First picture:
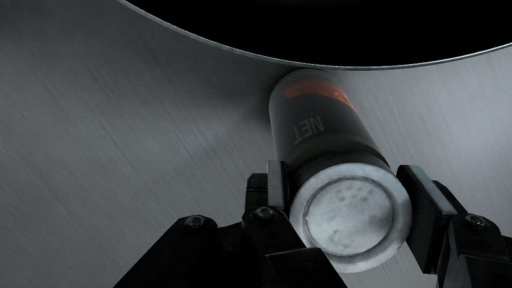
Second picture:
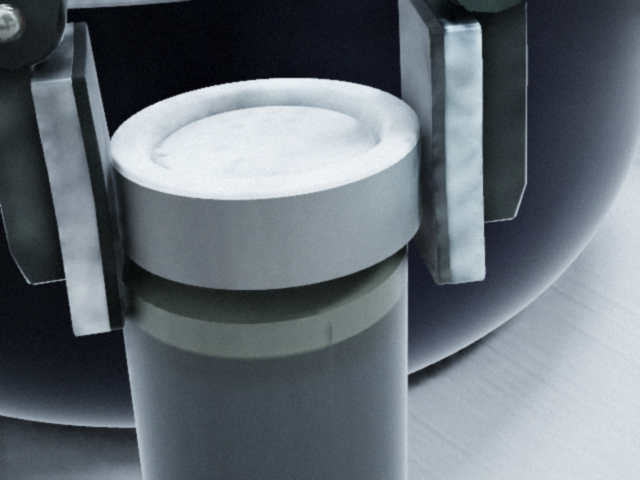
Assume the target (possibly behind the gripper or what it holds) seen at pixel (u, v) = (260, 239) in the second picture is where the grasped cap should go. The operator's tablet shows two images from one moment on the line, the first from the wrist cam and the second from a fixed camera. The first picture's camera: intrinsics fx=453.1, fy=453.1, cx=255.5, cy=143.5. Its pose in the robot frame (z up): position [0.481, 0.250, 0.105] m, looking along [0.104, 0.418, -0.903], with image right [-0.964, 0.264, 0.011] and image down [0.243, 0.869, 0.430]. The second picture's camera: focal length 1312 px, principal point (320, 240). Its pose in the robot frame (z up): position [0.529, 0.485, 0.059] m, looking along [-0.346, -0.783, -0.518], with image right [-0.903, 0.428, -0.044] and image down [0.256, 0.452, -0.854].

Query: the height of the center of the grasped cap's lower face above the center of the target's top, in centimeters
0.45
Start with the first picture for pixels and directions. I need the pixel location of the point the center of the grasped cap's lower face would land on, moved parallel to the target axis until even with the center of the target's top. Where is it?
(340, 196)
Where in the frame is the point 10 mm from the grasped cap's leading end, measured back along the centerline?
(348, 217)
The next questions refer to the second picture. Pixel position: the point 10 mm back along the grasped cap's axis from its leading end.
(265, 149)
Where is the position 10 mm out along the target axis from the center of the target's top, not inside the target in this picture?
(255, 175)
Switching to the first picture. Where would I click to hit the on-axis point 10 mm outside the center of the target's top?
(342, 206)
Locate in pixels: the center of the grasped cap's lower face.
(342, 203)
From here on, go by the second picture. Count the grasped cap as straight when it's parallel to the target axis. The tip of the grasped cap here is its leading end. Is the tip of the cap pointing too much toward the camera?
Yes
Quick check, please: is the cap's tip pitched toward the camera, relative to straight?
Yes
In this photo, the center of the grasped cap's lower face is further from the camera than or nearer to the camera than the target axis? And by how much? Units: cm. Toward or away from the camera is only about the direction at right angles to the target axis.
0.22 cm nearer
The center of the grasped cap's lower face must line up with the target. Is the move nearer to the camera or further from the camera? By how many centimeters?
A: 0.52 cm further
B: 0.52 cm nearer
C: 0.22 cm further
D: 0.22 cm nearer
C
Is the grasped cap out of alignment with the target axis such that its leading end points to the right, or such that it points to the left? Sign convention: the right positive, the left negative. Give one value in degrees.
0.8
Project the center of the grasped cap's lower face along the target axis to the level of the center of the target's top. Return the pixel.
(273, 247)
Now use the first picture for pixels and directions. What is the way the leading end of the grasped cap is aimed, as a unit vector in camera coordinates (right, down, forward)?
[-0.01, -0.34, 0.94]
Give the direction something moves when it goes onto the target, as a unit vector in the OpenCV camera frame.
[-0.01, -0.43, 0.90]
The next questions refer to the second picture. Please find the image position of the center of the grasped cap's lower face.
(271, 218)
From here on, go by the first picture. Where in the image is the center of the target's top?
(337, 190)
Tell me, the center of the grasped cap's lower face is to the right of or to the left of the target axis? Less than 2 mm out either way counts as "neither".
neither
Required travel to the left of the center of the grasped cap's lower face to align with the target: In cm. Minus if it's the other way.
0.05
